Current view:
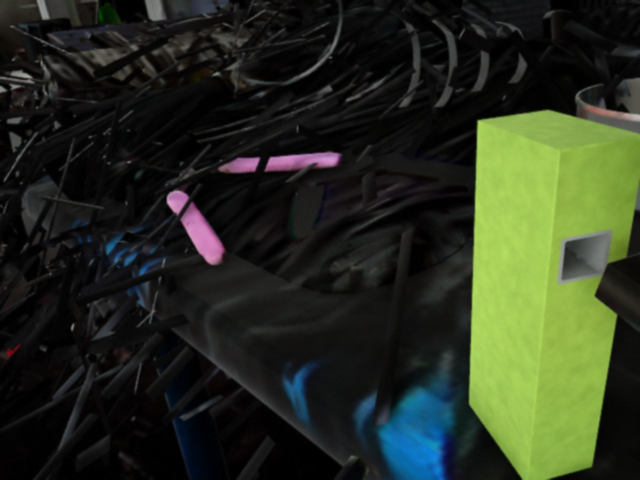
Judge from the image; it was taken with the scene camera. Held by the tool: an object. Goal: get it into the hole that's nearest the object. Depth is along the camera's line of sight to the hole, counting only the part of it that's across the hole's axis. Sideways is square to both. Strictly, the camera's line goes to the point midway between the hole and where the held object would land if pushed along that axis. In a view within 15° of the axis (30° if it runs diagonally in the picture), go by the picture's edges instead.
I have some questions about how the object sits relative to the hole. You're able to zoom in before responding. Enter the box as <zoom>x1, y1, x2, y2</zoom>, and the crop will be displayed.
<zoom>490, 180, 640, 330</zoom>
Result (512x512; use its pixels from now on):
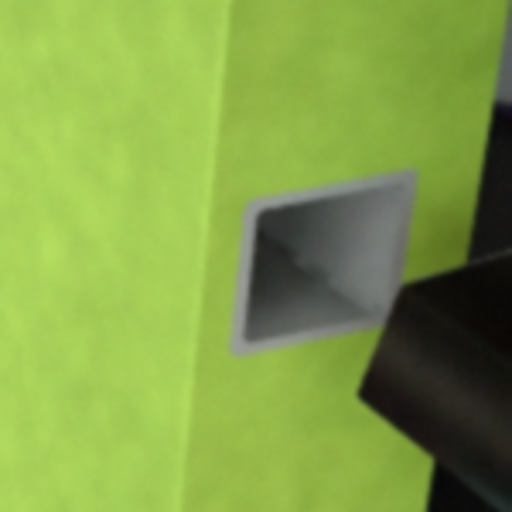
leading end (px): (434, 321)
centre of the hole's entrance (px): (322, 264)
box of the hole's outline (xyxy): [242, 182, 404, 344]
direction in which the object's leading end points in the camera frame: [-0.38, -0.53, 0.75]
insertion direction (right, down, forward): [-0.22, -0.38, 0.90]
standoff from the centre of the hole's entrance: 13.9 mm
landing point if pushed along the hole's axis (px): (297, 239)

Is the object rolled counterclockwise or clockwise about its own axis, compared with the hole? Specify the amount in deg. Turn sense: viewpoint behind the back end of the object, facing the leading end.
2 degrees clockwise

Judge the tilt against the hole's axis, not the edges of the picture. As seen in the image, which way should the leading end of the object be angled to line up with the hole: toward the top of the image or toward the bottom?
bottom

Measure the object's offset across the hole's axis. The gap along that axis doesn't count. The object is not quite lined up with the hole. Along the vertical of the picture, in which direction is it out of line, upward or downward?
Upward

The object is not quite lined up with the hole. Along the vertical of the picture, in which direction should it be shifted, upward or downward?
Downward

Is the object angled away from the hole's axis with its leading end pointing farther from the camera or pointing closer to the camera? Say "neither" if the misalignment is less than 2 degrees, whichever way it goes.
closer

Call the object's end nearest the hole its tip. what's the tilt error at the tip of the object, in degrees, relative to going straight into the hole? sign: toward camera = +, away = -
+15°

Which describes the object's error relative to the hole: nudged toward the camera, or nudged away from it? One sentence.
It's nudged toward the camera.

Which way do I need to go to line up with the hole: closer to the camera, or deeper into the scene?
Deeper into the scene.
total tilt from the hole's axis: 15 degrees
